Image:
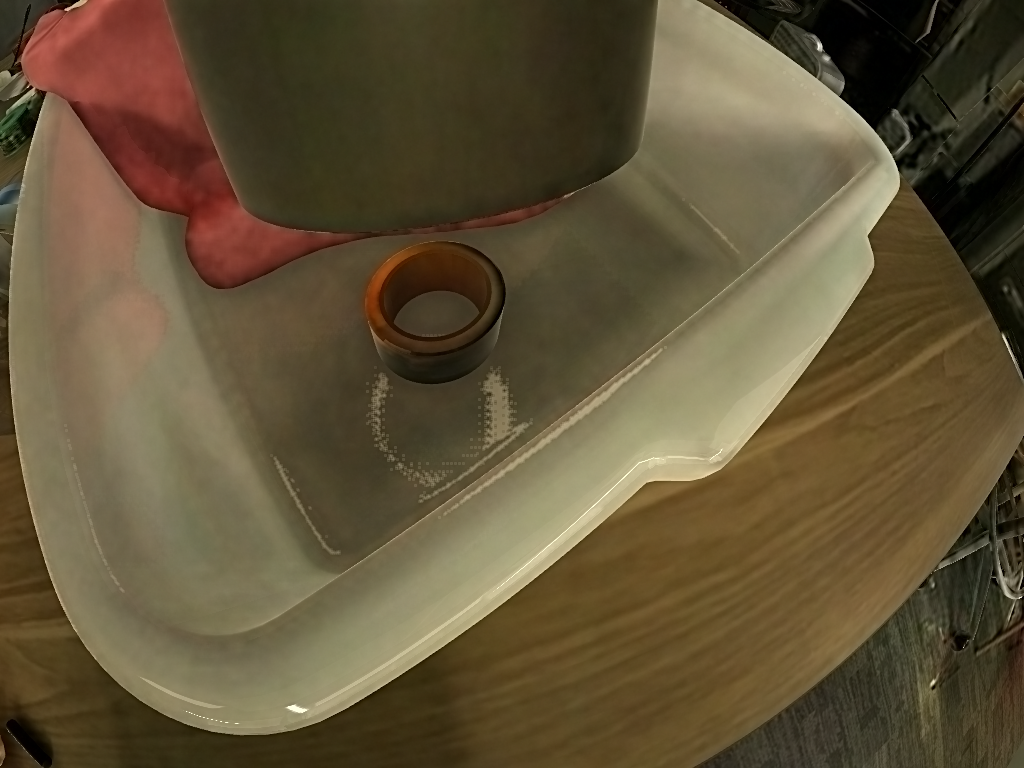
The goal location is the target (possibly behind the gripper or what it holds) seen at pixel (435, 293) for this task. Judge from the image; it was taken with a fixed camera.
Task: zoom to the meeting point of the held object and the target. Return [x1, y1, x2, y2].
[0, 0, 630, 630]
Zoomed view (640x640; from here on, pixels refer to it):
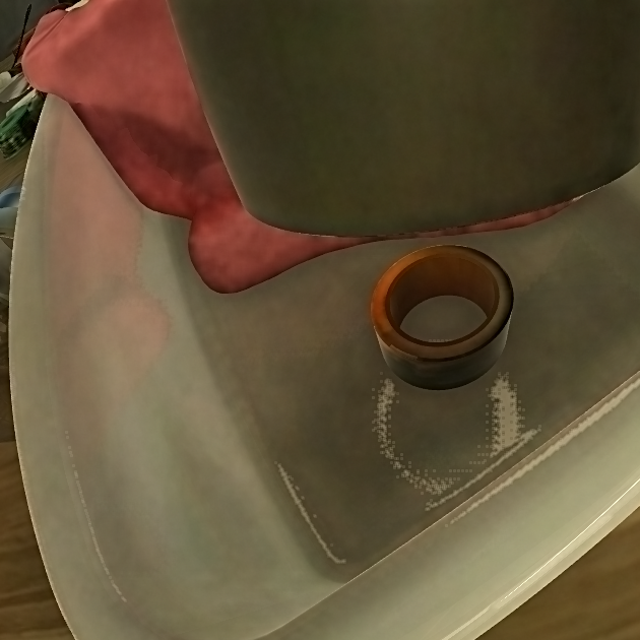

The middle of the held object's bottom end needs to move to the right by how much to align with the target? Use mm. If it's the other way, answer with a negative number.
0

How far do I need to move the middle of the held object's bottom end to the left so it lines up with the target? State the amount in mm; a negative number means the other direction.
0

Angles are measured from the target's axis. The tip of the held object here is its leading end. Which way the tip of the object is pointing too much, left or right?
It points too much to the right.

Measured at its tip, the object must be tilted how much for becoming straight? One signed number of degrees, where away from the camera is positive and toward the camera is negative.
+13°

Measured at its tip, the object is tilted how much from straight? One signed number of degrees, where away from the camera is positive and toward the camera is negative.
-13°

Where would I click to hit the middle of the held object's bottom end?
[438, 120]

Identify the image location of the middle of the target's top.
[442, 297]

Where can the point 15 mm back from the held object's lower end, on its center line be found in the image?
[428, 53]

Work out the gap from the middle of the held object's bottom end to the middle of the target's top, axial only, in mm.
67

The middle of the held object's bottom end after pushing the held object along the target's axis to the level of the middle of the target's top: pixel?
[442, 298]

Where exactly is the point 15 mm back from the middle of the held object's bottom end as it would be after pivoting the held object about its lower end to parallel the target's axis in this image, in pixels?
[438, 58]

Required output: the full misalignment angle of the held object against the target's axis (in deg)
15
